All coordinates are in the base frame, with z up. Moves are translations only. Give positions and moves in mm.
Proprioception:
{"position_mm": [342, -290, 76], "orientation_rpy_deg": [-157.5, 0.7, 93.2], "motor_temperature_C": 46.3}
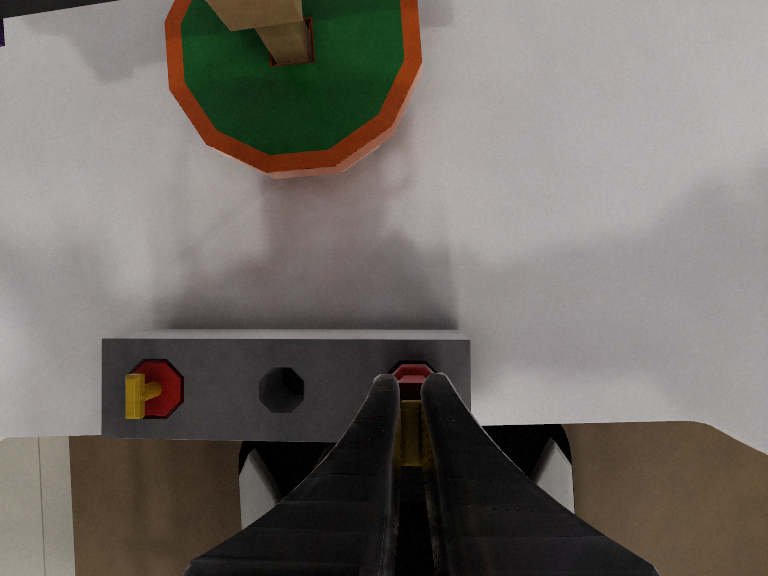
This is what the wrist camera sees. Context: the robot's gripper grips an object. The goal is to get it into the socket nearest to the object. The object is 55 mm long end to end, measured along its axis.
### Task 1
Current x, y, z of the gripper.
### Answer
[342, -290, 76]
